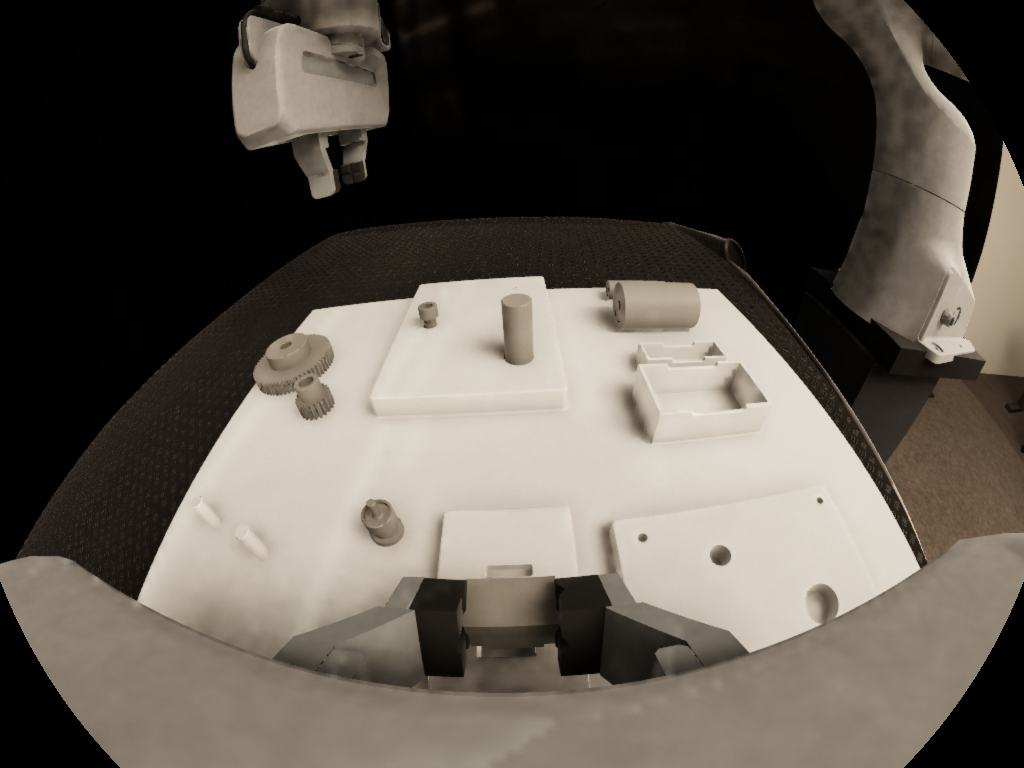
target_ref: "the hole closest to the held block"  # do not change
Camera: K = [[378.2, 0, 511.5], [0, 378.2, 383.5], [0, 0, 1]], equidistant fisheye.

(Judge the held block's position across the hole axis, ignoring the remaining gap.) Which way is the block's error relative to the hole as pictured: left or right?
Right
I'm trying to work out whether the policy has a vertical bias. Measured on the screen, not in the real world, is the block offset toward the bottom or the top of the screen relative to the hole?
Bottom
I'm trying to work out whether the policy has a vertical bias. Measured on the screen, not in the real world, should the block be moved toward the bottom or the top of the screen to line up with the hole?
Top
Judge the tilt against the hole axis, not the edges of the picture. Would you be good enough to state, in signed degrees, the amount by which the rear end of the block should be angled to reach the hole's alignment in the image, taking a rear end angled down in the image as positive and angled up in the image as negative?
+4°
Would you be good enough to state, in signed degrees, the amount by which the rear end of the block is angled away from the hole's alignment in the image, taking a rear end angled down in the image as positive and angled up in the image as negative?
-4°
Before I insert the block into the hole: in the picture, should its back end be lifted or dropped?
Dropped
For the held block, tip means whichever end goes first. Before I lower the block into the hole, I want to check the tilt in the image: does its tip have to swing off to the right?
Yes
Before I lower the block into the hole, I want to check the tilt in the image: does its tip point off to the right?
No
